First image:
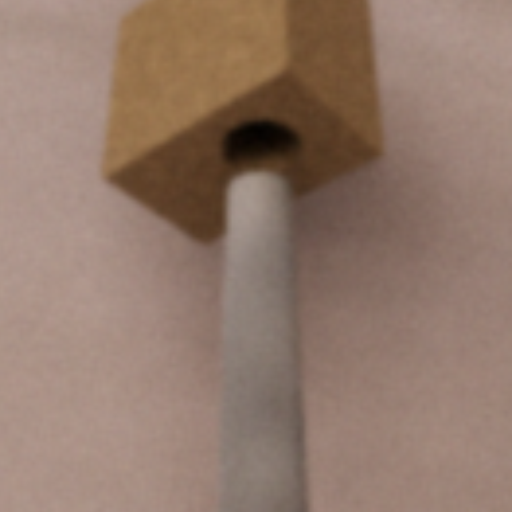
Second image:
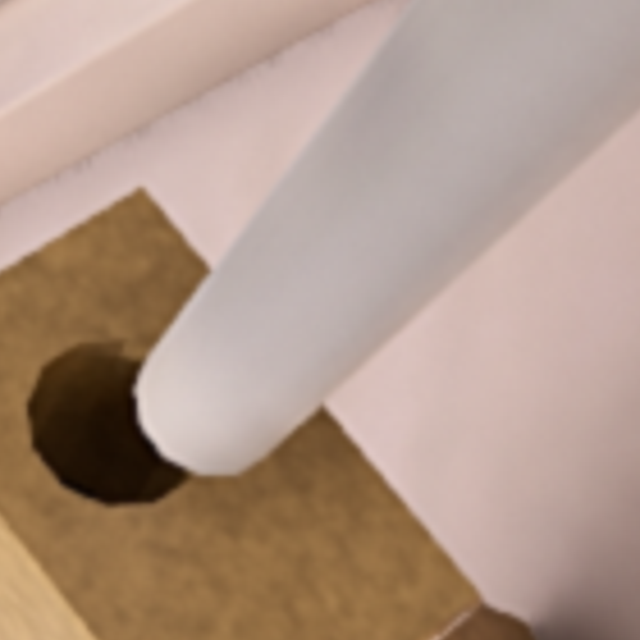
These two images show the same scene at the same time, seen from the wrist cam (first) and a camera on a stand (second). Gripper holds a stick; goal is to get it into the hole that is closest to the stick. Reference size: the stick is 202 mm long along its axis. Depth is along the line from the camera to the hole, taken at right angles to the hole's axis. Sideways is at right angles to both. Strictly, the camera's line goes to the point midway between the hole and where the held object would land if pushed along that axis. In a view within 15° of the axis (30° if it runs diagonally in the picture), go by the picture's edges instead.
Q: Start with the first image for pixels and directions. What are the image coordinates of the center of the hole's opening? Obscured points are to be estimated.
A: (261,147)
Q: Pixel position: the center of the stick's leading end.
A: (260,189)
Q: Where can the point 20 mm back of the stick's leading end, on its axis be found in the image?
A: (261,334)
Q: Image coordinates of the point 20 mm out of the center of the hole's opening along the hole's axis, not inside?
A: (262,280)
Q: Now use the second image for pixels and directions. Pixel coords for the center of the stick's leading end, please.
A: (206,406)
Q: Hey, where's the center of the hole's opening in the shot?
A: (117,421)
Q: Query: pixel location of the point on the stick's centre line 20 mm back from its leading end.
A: (370,225)
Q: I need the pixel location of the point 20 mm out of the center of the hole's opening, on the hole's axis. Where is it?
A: (212,242)
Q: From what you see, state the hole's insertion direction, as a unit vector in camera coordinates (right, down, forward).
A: [-0.21, 0.43, 0.88]
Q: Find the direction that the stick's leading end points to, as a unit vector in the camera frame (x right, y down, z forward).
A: [-0.32, 0.42, 0.85]
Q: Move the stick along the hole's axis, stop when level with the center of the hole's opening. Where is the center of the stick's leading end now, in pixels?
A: (191,431)
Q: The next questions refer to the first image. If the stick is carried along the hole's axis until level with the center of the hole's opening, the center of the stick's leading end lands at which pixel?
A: (260,169)
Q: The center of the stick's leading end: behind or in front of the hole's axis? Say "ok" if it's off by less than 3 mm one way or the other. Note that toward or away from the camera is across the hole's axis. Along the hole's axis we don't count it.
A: Behind
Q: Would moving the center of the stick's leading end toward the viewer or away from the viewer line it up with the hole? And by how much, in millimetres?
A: 4.1 mm toward
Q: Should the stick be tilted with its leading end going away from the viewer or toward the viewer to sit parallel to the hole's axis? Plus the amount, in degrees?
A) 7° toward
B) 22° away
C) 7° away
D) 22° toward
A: C
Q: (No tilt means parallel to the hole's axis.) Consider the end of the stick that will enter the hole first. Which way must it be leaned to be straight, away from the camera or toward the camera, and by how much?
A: Away from the camera, 7°
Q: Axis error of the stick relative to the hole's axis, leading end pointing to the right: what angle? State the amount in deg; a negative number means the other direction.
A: 0
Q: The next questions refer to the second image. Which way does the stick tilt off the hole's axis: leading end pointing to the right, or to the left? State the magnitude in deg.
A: 6° left
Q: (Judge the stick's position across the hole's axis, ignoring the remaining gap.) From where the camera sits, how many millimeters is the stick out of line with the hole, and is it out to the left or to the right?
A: 3.7 mm, to the right
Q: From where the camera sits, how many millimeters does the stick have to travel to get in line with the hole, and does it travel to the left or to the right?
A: 3.7 mm, to the left
